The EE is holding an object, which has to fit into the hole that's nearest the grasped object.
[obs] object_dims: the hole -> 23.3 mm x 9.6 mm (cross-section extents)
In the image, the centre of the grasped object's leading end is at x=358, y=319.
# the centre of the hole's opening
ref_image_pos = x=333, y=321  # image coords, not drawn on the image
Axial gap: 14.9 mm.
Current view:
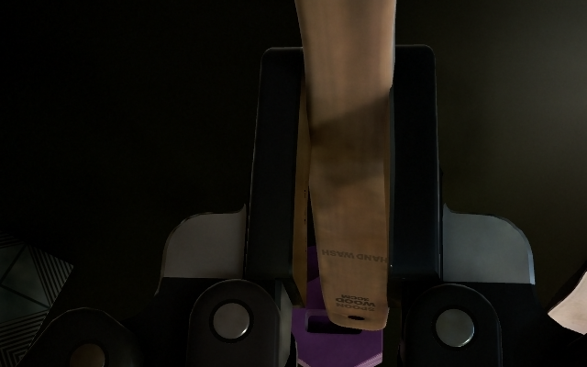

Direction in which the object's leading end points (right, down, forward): [0.10, 0.39, 0.91]
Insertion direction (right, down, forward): [0.11, 0.39, 0.92]
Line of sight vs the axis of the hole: 12°
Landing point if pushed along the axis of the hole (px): x=359, y=327

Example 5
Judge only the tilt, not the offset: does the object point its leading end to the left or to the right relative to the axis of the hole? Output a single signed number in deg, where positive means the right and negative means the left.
-1
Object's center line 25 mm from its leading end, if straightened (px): x=356, y=305

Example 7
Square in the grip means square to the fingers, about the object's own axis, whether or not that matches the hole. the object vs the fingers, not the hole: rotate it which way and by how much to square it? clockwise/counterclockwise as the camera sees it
counterclockwise, 6°

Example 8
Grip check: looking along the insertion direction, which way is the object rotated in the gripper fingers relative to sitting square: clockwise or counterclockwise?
Clockwise

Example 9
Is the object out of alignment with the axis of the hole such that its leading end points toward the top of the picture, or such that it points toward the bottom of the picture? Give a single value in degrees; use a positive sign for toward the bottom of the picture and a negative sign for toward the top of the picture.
0
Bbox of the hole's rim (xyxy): [304, 309, 362, 334]

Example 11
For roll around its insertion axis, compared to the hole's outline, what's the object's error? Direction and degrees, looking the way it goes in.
Clockwise 6°
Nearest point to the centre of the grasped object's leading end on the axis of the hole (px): x=331, y=314

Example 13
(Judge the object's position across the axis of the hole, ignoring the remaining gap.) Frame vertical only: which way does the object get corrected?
Toward the top
